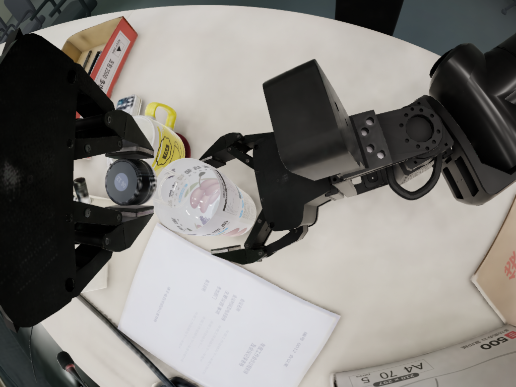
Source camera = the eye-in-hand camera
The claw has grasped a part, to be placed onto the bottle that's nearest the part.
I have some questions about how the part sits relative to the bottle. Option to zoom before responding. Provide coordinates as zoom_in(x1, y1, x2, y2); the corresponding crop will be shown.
zoom_in(100, 140, 210, 250)
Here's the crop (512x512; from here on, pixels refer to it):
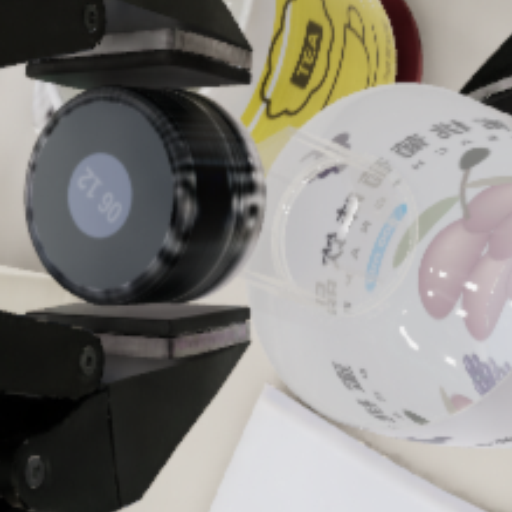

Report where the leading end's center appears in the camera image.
(178, 196)

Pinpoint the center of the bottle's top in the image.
(283, 210)

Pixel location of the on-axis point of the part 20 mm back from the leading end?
(100, 194)

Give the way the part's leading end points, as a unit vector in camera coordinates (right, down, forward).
[0.11, -0.03, 0.99]

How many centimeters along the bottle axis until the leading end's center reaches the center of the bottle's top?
0.88 cm

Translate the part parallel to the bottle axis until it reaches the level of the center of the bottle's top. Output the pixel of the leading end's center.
(211, 208)

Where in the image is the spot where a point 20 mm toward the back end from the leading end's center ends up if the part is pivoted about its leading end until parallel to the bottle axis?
(94, 165)

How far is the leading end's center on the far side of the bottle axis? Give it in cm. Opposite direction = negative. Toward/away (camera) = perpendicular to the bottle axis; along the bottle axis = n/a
1.35

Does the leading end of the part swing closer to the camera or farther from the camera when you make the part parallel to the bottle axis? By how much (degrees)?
closer, 8 degrees

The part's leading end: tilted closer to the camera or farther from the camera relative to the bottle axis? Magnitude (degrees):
farther, 8 degrees

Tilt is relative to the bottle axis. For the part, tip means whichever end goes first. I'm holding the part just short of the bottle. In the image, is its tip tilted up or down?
Up

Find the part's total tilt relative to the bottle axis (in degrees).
13 degrees

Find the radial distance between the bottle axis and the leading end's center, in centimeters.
1.40 cm
